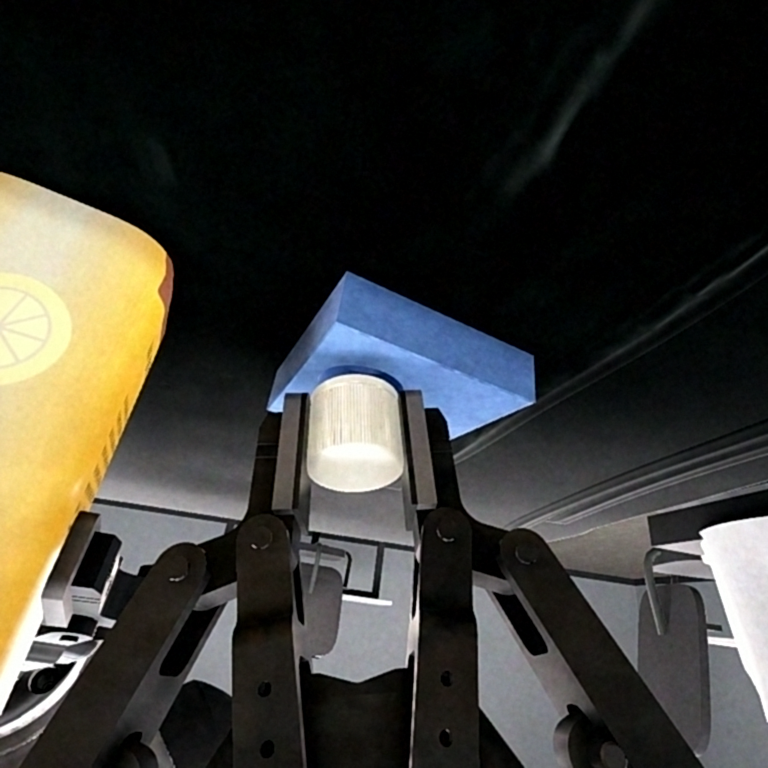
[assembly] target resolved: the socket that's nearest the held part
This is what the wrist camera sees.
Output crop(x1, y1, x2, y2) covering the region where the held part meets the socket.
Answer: crop(190, 240, 460, 510)
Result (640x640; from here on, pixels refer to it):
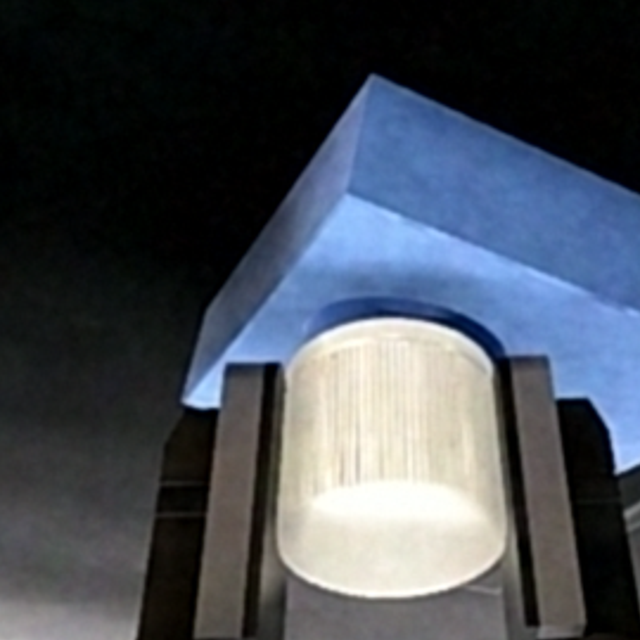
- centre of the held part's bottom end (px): (390, 385)
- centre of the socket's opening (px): (404, 349)
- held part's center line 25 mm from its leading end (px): (393, 547)
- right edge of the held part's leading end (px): (493, 389)
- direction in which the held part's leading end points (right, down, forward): [-0.06, -0.78, 0.63]
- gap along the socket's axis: 13 mm
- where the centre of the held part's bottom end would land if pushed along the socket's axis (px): (404, 303)

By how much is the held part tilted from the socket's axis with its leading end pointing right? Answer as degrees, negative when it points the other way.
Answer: -9

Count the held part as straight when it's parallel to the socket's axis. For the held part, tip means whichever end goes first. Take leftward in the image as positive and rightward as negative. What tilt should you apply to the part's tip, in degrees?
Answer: -9°

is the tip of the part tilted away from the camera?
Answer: yes

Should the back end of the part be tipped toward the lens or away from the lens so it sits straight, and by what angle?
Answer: Away from the lens, 12°

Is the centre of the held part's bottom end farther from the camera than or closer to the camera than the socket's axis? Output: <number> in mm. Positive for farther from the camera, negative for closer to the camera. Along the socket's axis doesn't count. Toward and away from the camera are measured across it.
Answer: -15

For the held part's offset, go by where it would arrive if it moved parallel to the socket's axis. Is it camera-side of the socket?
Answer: Yes.
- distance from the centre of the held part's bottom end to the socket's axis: 15 mm
